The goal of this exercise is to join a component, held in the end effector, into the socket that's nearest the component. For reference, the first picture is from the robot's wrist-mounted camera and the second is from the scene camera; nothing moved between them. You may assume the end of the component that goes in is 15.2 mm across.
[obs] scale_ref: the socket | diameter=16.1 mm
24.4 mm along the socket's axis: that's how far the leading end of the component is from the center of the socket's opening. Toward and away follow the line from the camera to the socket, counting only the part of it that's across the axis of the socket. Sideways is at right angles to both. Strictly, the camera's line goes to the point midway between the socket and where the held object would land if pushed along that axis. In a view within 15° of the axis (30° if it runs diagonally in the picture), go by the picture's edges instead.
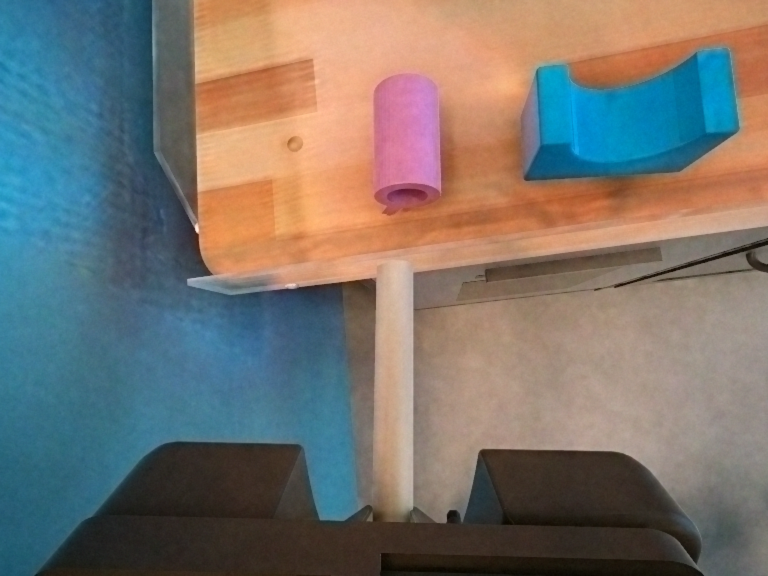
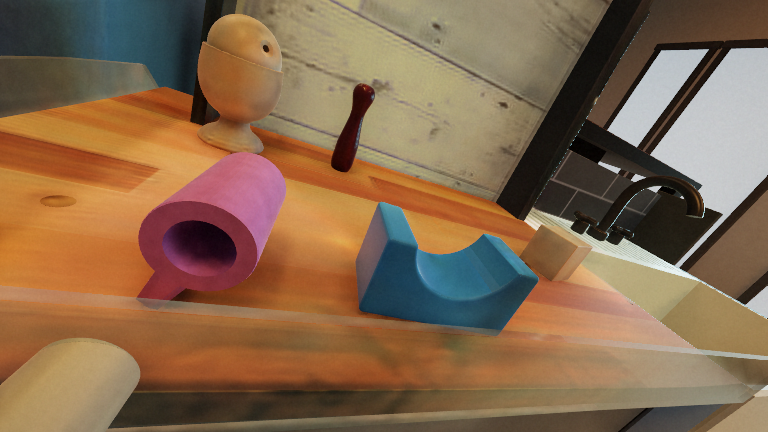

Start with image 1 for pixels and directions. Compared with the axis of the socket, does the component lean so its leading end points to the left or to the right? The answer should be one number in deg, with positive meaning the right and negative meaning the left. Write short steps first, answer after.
Leading end at (395, 263)
50 mm back along its center line: (393, 389)
If it were straight, that would be at (396, 388)
The difference has a component of 3.0 px to the left
At about 2.56 px/mm, that's 3.0 / 2.56 = 1.2 mm
Its rear end leans asin(1.2 / 50) = 1° that way, so its leading end points to the right
Answer: 1
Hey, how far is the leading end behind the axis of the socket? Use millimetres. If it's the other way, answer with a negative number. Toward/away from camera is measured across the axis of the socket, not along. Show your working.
Image 1: leading end at (395, 263), socket at (407, 196)
Image 2: leading end at (91, 368), socket at (200, 249)
Let g be the gap along the axis, d the offset away from image 1's camera, and s the offset to the right in image 1
s ≈ -5.2 mm
In image 1 it looks 26.7 mm out along the axis: 0.93 g + 0.36 d + 0.01 s = 26.7
In image 2 it looks 24.8 mm out along the axis: 0.64 g + 0.74 d - 0.21 s = 24.8
Solving: g = 24.6 mm, d = 10.8 mm
Answer: 10.8
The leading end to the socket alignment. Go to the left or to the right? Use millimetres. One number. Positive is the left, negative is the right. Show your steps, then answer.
Leading end at (395, 263), socket at (407, 196)
Gap along the axis ≈ 24.4 mm
Pushed straight in, it lands at (394, 206)
Its miss has a component of 12.9 px to the left
Scale that way ≈ 2.47 px/mm
Offset = 12.9 / 2.47 = 5.2 mm
Answer: -5.2
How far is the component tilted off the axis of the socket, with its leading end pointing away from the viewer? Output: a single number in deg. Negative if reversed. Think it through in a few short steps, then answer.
If it were straight, the component would be seen about 79° from end-on
It's seen about 76° from end-on
Its rear end leans 79 - 76 = 3° toward the viewer, so its leading end points away from the viewer
Answer: 3
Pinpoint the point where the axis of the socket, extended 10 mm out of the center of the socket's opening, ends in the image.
(407, 221)
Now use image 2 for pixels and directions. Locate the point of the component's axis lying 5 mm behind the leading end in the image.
(66, 397)
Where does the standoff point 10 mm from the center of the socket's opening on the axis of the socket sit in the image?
(179, 276)
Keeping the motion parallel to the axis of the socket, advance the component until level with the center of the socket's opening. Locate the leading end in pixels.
(167, 277)
